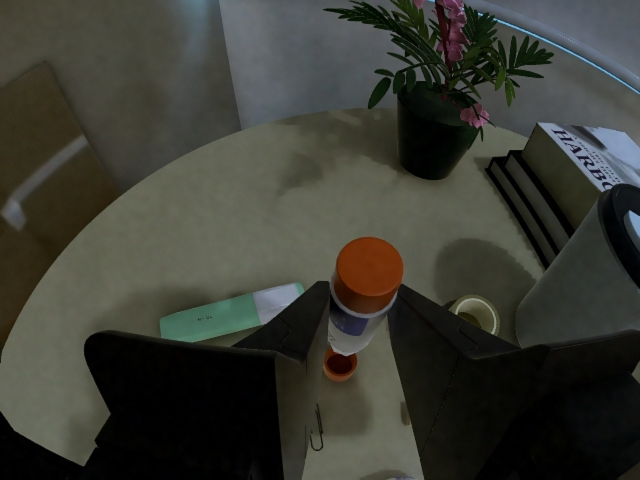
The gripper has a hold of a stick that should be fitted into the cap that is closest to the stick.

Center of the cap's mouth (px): (340, 360)
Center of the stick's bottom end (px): (346, 339)
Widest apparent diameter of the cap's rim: 29 px
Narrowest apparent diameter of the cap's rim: 27 px
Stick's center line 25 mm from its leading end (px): (351, 324)
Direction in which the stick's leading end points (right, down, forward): [-0.01, 0.53, 0.85]

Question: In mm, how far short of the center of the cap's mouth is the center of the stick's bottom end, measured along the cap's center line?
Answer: Can't tell exactly from nearly end-on: about 44 to 66 mm. A side view would help.
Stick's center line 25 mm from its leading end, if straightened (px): (351, 320)
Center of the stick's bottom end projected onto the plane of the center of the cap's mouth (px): (338, 365)
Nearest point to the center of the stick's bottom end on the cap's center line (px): (348, 332)

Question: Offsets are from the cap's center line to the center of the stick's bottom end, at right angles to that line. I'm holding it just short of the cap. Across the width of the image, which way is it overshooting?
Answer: To the left.

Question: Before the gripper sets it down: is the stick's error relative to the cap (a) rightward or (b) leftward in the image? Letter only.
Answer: b

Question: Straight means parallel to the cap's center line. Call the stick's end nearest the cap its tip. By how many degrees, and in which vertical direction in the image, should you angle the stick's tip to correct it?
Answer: 4° down

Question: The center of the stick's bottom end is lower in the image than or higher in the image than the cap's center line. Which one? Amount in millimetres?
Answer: 3.3 mm lower

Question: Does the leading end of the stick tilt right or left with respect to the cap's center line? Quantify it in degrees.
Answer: 0°

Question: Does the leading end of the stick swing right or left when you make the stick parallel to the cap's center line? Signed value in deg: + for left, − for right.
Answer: 0
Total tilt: 4°
